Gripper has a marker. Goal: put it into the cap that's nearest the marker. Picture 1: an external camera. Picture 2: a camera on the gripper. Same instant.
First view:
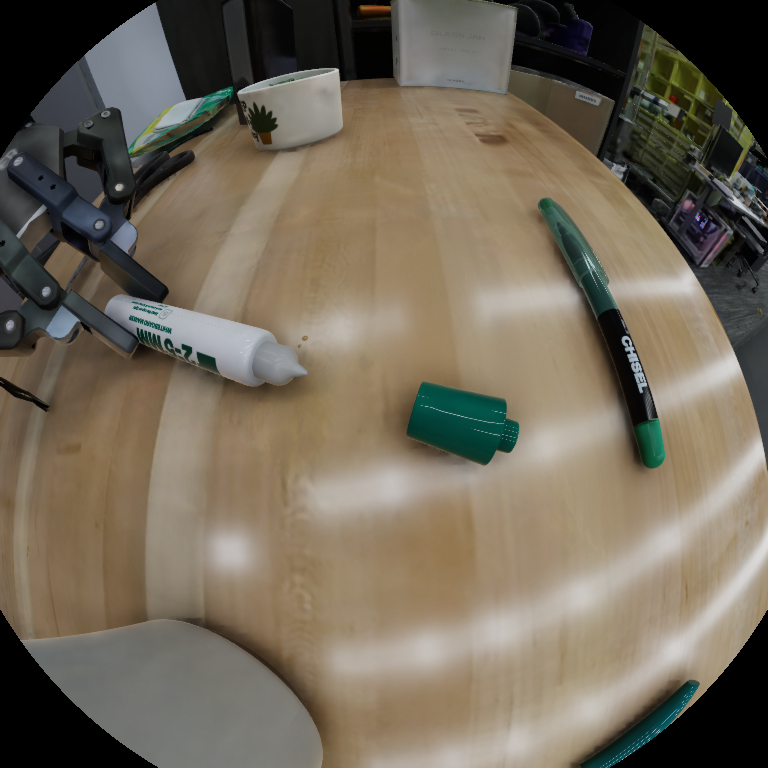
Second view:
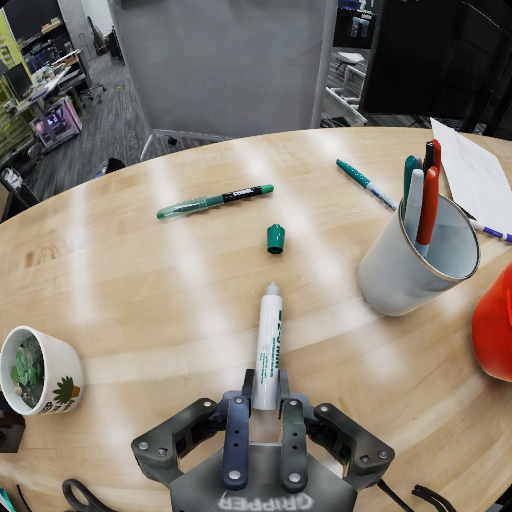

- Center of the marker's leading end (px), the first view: (307, 373)
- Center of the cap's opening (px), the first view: (414, 408)
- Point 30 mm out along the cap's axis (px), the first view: (310, 377)
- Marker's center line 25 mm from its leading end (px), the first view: (239, 352)
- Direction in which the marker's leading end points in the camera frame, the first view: [0.95, 0.28, -0.17]
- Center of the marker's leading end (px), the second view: (273, 281)
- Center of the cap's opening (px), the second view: (275, 250)
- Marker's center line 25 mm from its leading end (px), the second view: (271, 308)
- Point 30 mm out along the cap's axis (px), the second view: (273, 280)
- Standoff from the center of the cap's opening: 31.0 mm
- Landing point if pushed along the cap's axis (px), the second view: (274, 249)
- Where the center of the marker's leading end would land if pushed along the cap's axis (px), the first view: (415, 406)
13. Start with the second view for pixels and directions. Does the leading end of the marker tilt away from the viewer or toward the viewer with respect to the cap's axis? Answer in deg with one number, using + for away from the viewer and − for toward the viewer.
0
